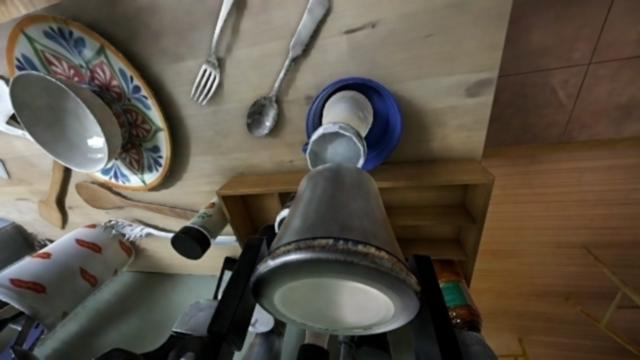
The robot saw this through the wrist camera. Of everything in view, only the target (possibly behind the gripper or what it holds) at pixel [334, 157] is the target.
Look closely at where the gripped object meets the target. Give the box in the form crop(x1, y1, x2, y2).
crop(160, 40, 480, 360)
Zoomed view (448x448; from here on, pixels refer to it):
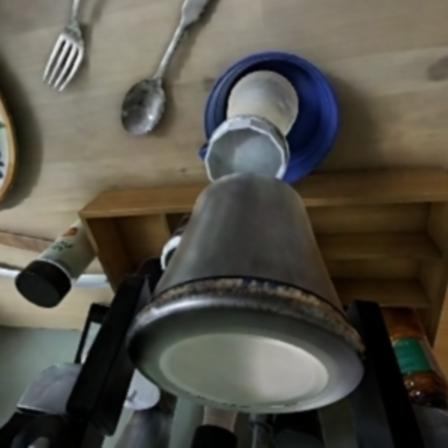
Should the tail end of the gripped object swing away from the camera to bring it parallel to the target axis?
no
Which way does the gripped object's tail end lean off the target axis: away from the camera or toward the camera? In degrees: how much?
8° away
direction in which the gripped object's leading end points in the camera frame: [0.10, -0.61, 0.79]
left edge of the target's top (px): (204, 155)
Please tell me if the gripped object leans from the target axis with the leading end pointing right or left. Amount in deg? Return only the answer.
6° left
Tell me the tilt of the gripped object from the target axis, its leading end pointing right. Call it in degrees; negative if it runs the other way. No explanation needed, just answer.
-6
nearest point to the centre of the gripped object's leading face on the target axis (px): (232, 201)
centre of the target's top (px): (244, 165)
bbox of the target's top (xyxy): [204, 124, 285, 200]
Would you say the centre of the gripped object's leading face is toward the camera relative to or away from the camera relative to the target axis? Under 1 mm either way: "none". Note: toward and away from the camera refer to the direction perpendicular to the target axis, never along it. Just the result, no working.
away
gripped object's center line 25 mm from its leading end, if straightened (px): (241, 255)
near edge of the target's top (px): (253, 125)
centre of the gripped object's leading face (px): (249, 218)
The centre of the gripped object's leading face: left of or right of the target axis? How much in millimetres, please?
8.5 mm right
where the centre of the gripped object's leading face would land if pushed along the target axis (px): (257, 179)
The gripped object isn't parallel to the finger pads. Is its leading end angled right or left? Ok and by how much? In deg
0°
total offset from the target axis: 10.6 mm
